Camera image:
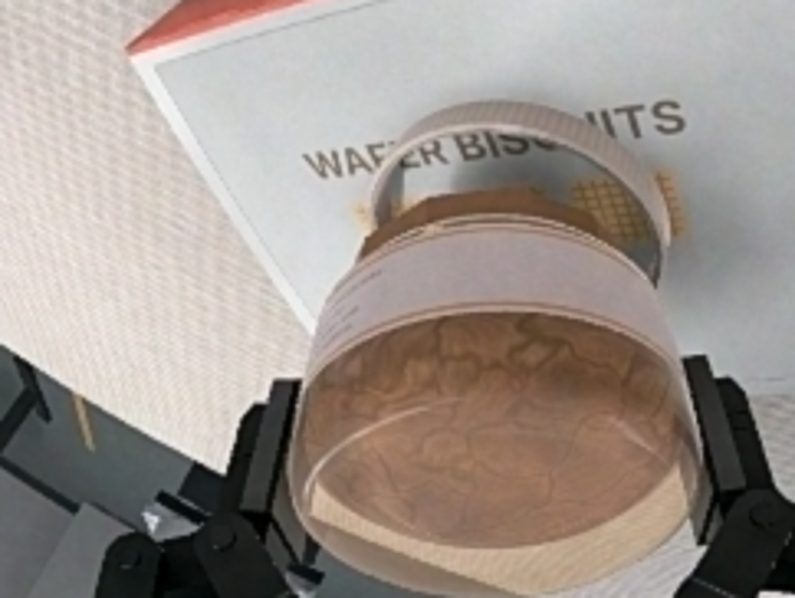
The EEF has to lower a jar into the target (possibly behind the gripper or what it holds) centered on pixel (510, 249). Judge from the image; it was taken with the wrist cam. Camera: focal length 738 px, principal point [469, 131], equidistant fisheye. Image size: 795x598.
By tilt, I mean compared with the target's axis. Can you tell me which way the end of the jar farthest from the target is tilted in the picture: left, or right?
Right

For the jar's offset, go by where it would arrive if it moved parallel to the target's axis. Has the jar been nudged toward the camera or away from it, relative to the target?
Away from it

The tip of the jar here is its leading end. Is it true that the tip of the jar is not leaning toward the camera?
Yes
